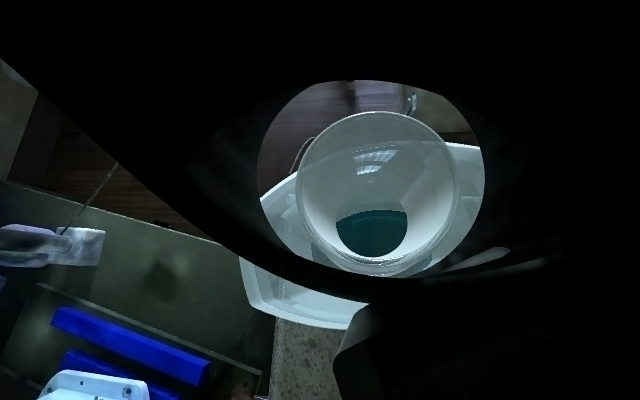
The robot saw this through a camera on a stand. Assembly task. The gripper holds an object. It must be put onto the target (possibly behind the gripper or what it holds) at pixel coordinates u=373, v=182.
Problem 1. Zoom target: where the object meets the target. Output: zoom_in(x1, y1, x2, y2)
zoom_in(150, 10, 520, 380)
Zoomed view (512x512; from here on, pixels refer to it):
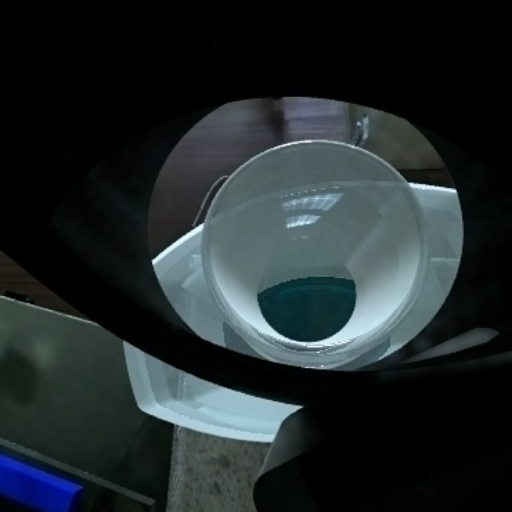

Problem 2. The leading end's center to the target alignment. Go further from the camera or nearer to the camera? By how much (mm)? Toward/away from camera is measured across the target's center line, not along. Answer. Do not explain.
0 mm

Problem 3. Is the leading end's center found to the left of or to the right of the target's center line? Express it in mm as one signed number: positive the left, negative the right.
2

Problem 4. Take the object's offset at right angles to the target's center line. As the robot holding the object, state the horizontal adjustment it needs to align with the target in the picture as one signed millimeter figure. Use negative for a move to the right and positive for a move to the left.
-2 mm

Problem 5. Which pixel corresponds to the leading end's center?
(297, 215)

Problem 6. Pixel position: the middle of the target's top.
(309, 238)

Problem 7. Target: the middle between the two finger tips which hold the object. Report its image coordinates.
(290, 163)

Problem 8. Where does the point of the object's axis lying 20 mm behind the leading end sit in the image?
(313, 114)

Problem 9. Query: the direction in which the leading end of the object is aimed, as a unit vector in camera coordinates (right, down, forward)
[0.10, 0.26, 0.96]

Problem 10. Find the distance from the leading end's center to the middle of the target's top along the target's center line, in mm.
9 mm

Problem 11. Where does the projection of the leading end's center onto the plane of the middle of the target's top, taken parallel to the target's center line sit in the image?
(298, 238)

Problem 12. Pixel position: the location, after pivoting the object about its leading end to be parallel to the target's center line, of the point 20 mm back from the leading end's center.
(294, 118)
